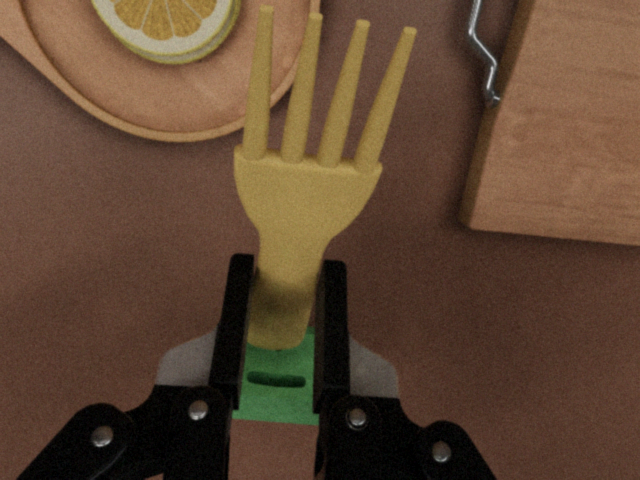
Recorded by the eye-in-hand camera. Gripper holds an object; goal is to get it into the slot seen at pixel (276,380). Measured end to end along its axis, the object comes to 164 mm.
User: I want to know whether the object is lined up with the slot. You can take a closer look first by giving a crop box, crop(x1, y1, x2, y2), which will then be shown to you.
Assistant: crop(170, 230, 410, 470)
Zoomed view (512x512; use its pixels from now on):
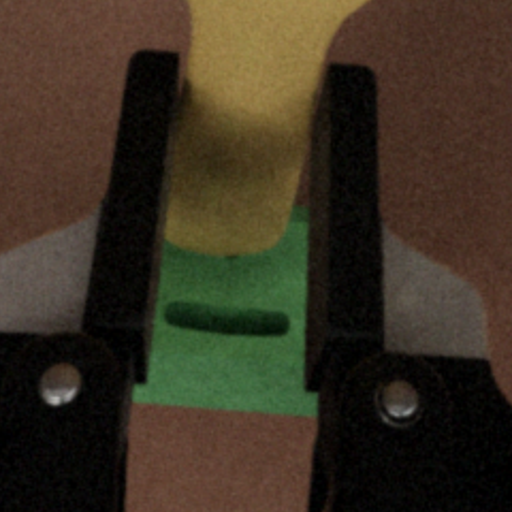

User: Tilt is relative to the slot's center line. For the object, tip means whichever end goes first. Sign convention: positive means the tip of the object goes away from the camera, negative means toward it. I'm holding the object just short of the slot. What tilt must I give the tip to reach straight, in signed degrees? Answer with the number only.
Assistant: -11

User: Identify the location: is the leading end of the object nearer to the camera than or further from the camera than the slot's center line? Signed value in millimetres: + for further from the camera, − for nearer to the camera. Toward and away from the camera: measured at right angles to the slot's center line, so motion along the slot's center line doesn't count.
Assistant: +13.0

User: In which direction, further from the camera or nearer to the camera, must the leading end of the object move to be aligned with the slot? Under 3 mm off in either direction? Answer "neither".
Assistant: nearer

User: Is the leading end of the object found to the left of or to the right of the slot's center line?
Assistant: left

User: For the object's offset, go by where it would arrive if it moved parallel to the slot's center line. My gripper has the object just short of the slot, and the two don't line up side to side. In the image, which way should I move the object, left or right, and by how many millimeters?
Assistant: Right, 6.8 mm

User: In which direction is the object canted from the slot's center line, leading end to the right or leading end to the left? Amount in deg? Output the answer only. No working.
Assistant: right, 1 degree

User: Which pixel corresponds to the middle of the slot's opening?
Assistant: (227, 320)

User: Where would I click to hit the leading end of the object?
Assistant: (217, 248)

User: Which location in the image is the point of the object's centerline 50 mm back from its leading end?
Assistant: (235, 169)

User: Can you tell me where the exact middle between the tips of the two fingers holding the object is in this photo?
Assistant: (249, 93)

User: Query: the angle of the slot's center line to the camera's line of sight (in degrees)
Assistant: 23 degrees

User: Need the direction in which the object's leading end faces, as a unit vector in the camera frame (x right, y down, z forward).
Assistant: [-0.15, 0.46, 0.88]

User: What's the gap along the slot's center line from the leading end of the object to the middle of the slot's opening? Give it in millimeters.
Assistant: 2.2 mm

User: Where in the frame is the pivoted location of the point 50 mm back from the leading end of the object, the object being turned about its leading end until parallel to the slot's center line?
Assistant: (259, 120)

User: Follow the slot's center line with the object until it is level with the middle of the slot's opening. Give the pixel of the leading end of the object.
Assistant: (216, 252)
